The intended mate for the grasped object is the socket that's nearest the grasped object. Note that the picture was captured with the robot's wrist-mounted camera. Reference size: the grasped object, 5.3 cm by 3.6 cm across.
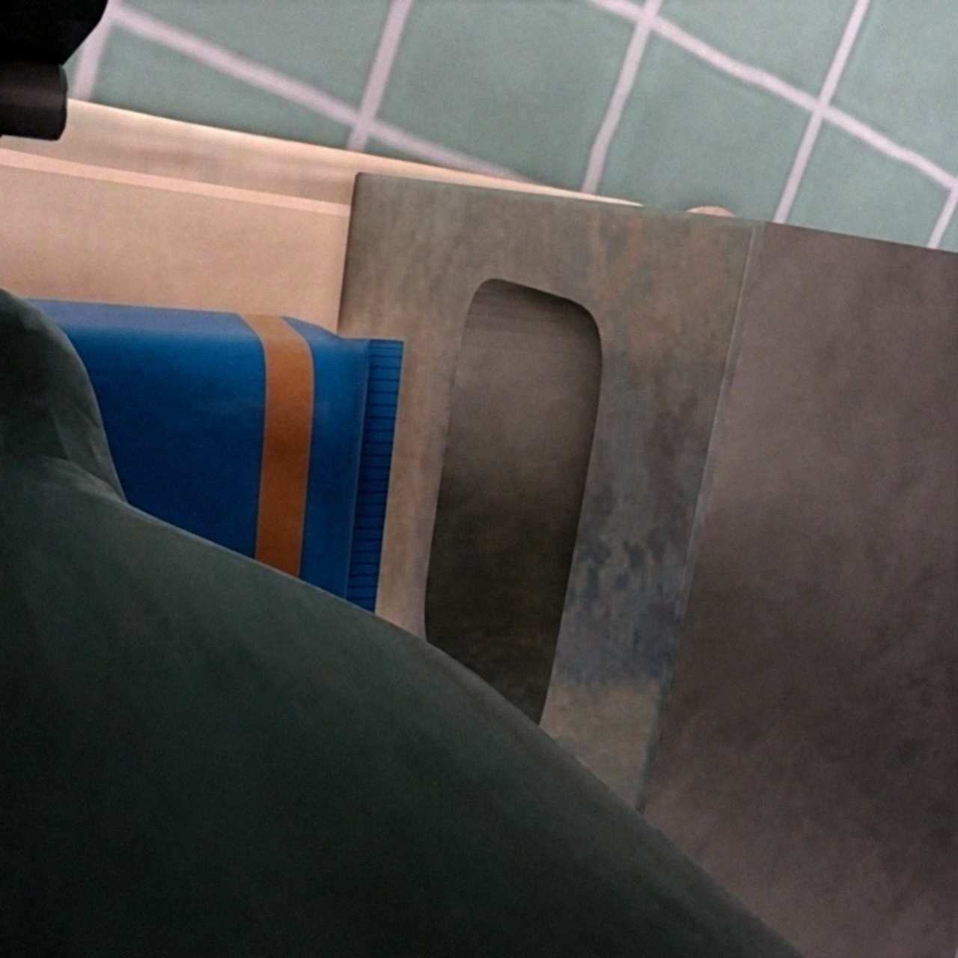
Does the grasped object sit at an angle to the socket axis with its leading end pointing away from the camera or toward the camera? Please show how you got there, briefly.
Leading end at (386, 503)
30 mm back along its center line: (187, 501)
If it were straight, that would be at (189, 499)
The difference has a component of 2.4 px away from the camera
At about 1.32 px/mm, that's 2.4 / 1.32 = 1.8 mm
Its back end leans asin(1.8 / 30) = 3° that way, so its leading end points toward the camera
Answer: toward
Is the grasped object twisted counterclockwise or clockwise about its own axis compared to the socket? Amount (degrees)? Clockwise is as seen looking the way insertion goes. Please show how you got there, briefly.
Across its leading end, its midline runs from (371, 642) to (402, 353)
Matched to the socket, that would run from (371, 643) to (401, 353)
So it's rolled about 1° clockwise
Answer: clockwise, 1°
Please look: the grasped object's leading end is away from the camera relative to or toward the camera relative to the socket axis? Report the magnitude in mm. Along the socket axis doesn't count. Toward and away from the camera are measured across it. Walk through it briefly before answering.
Leading end at (386, 503), socket at (499, 505)
Gap along the axis ≈ 4.3 mm
Pushed straight in, it lands at (412, 503)
Its miss has a component of 87.0 px away from the camera
Scale that way ≈ 2.82 px/mm
Offset = 87.0 / 2.82 = 30.9 mm
Answer: away, 30.9 mm
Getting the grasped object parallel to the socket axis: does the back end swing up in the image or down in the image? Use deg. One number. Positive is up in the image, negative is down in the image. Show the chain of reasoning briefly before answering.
Leading end at (386, 503)
30 mm back along its center line: (187, 501)
If it were straight, that would be at (189, 499)
The difference has a component of 2.6 px down in the image
At about 6.94 px/mm, that's 2.6 / 6.94 = 0.4 mm
Its back end leans asin(0.4 / 30) = 1° that way, so its leading end points up in the image
Answer: 1
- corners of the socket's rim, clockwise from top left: (470, 269), (616, 311), (533, 779), (416, 643)
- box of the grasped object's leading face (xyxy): [370, 353, 402, 643]
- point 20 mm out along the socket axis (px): (354, 502)
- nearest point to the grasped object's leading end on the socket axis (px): (469, 505)
